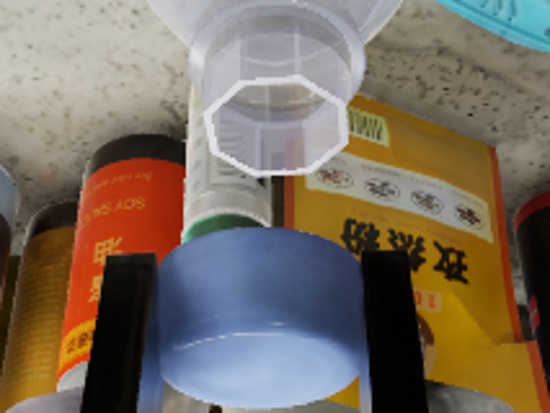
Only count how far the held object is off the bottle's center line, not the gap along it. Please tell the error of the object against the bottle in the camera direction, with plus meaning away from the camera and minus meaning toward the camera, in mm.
-3.5 mm
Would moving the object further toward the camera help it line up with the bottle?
No
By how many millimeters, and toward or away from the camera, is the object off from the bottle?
3.5 mm toward the camera.
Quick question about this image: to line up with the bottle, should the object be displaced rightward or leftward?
It should be displaced rightward.
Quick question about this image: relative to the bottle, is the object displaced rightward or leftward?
It's displaced leftward.
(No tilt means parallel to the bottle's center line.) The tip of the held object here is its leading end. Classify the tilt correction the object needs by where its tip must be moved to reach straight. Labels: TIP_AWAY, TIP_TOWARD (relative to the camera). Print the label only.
TIP_AWAY
